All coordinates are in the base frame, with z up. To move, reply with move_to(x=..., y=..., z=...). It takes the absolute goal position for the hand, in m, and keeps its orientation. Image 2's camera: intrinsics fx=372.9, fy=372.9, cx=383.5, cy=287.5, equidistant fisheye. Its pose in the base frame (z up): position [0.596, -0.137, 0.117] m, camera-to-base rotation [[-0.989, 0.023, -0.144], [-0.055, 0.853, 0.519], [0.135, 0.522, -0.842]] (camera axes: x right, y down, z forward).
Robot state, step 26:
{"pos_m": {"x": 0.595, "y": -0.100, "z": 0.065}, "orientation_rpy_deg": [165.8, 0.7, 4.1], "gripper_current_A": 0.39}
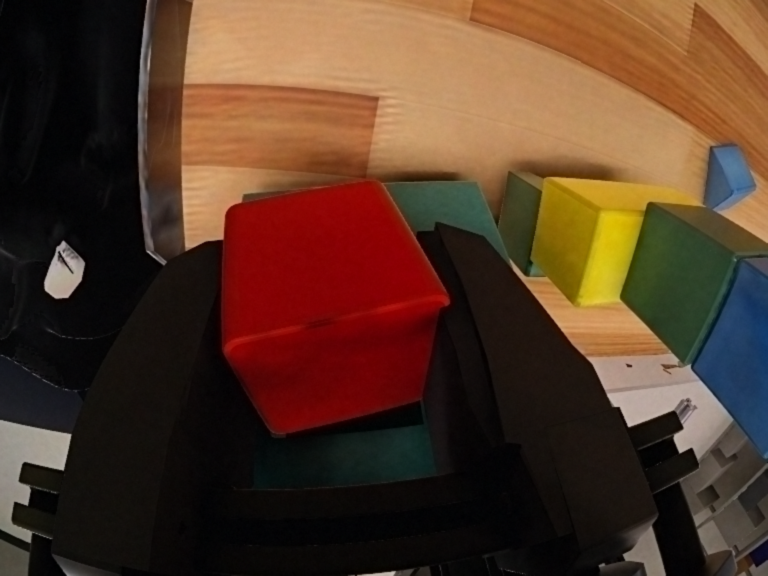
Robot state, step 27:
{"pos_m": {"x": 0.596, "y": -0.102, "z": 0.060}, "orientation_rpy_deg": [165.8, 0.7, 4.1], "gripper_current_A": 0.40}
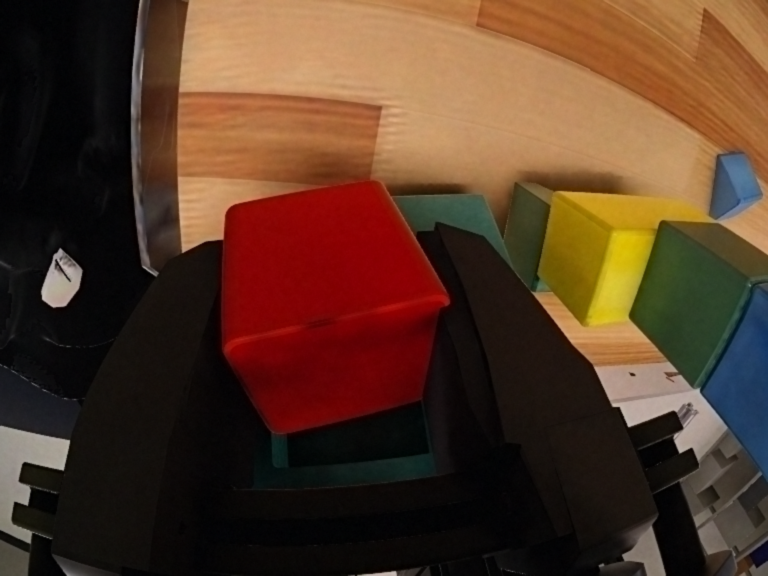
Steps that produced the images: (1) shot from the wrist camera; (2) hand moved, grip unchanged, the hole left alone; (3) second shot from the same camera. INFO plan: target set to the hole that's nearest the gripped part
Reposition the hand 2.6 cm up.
move_to(x=0.596, y=-0.102, z=0.086)
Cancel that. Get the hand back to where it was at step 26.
move_to(x=0.595, y=-0.100, z=0.065)
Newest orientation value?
[165.8, 0.7, 4.1]
